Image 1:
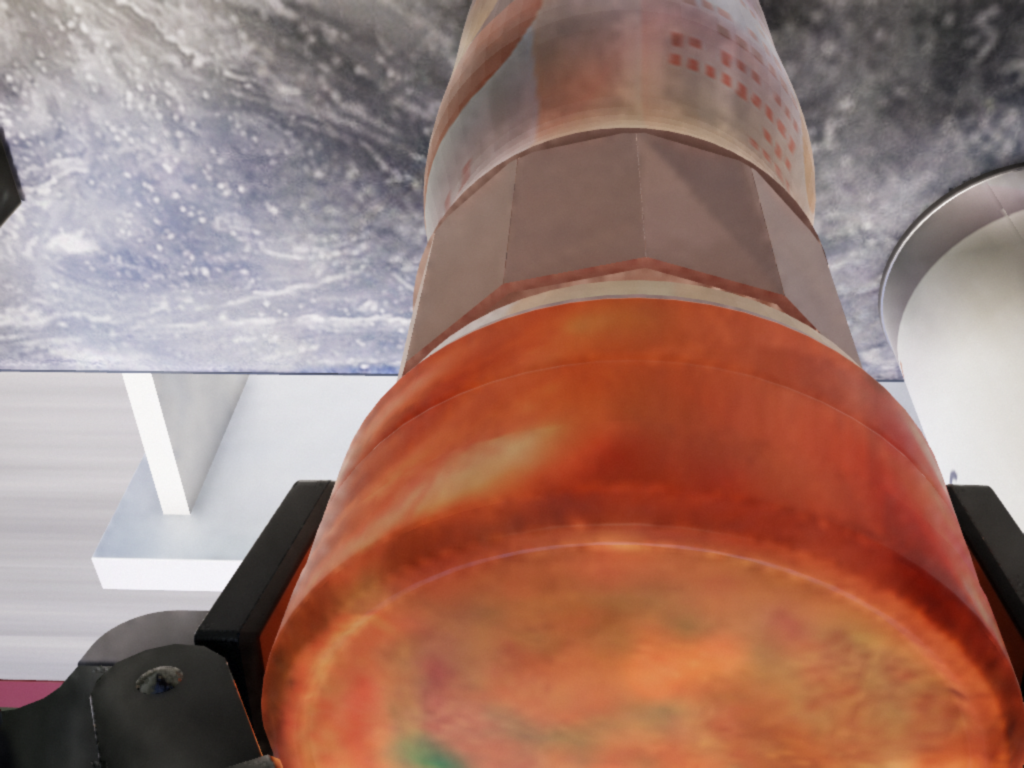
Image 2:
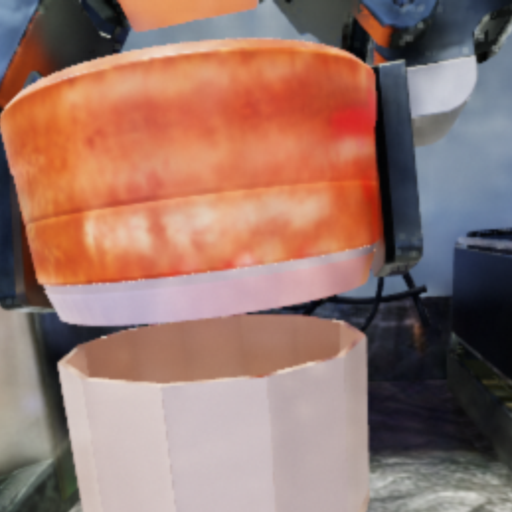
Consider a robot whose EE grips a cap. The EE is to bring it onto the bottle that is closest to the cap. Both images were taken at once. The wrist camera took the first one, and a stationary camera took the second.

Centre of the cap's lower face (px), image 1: [633, 509]
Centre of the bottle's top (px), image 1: [625, 473]
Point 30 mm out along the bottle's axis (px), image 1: [632, 653]
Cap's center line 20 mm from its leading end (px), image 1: [632, 636]
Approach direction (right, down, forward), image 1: [0.06, -0.60, 0.80]
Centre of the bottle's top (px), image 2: [212, 340]
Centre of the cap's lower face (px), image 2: [214, 293]
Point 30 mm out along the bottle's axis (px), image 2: [199, 198]
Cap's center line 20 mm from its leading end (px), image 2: [201, 198]
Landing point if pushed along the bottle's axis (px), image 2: [218, 337]
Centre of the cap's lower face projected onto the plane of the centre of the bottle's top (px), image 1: [631, 456]

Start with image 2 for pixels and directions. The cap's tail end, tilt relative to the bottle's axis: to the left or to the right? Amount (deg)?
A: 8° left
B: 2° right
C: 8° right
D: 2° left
D

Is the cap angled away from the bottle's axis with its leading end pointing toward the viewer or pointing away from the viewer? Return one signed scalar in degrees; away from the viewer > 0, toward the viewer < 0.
0

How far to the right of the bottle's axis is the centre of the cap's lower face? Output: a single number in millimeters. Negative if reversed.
1.3

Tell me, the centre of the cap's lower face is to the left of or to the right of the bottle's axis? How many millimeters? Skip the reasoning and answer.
Right, 1.3 mm

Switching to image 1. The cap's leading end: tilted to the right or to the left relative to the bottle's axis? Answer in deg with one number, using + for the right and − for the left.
2

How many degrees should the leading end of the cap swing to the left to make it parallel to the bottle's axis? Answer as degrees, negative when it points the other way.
2

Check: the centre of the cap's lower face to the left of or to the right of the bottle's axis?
Right
